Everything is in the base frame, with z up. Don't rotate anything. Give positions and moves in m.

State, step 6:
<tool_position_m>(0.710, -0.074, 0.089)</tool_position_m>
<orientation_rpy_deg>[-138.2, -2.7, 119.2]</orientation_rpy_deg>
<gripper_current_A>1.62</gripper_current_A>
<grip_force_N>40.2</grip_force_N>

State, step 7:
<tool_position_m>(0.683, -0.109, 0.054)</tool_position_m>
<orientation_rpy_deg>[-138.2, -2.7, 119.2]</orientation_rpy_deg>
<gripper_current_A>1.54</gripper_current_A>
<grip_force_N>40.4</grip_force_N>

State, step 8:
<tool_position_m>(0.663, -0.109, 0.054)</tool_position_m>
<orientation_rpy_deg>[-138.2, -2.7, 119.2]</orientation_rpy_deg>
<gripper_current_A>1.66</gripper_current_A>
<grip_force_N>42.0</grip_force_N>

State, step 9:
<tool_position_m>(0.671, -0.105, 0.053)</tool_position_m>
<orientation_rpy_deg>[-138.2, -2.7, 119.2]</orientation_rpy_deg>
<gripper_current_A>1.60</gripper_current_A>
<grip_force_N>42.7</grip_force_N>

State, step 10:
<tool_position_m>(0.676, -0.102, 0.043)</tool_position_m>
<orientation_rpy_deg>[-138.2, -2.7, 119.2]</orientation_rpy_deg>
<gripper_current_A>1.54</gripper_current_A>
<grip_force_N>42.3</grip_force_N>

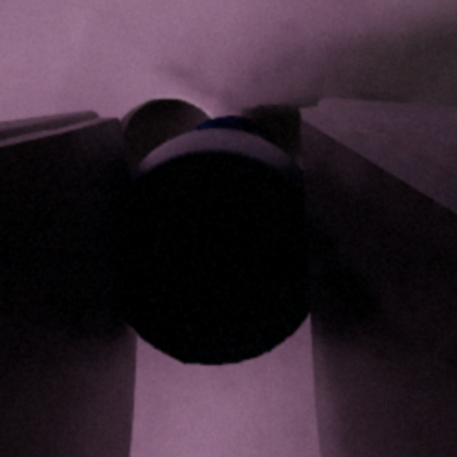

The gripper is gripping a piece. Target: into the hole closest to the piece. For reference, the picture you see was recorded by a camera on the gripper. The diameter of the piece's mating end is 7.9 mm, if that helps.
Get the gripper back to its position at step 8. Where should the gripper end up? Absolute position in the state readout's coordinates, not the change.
(0.663, -0.109, 0.054)
